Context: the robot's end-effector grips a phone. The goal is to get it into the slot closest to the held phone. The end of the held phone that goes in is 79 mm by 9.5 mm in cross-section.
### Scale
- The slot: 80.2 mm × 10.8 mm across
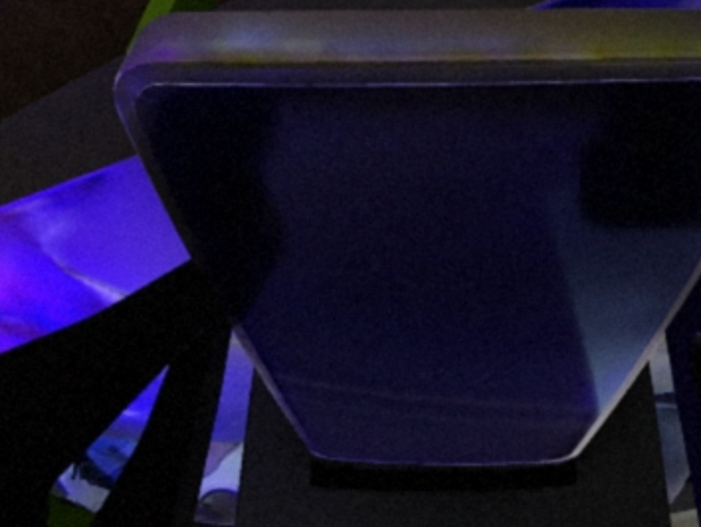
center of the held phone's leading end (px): [444, 451]
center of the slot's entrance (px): [443, 474]
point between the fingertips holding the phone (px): [451, 287]
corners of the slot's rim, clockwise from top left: [311, 454], [574, 452], [576, 485], [309, 486]
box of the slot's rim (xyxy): [309, 452, 576, 486]
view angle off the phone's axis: 14°
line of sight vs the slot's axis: 9°
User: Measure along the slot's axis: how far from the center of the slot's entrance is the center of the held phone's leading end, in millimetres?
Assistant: Hard to tell when looking along the axis: probably 0 to 7 mm. A side view would help.
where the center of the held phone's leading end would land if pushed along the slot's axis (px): [443, 452]
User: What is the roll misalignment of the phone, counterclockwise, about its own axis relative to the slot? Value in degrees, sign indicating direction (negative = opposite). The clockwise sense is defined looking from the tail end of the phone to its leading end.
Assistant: -1
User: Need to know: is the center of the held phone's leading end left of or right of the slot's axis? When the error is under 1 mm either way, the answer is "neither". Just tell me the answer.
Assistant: neither
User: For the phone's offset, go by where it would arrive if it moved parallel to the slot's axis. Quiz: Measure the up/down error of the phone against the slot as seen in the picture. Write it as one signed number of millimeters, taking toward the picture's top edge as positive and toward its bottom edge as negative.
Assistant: +7 mm
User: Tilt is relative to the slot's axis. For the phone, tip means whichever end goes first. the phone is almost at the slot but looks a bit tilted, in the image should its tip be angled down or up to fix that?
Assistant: its tip should be angled up.
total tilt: 3°
